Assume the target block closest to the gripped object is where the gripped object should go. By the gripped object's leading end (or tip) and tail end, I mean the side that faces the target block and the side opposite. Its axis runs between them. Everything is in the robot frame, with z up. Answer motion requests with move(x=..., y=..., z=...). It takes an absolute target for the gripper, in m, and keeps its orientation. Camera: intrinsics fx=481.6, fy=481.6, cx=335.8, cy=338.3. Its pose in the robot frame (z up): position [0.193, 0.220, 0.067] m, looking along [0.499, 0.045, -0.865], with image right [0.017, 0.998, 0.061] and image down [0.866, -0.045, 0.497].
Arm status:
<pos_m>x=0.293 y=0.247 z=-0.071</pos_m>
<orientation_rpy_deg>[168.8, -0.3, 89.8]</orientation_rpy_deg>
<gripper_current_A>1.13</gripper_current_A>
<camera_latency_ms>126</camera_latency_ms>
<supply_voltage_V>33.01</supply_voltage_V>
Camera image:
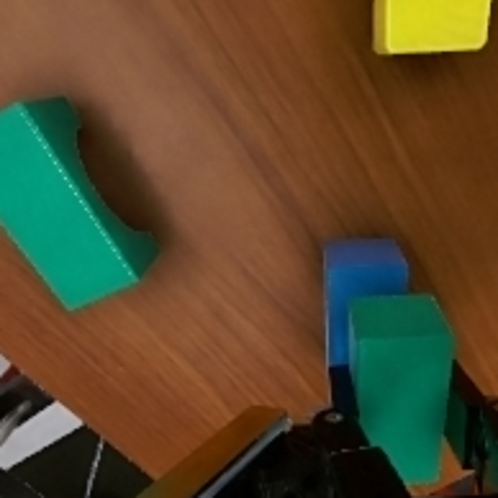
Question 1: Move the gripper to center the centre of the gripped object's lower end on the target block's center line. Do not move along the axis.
move(x=0.287, y=0.240, z=-0.071)
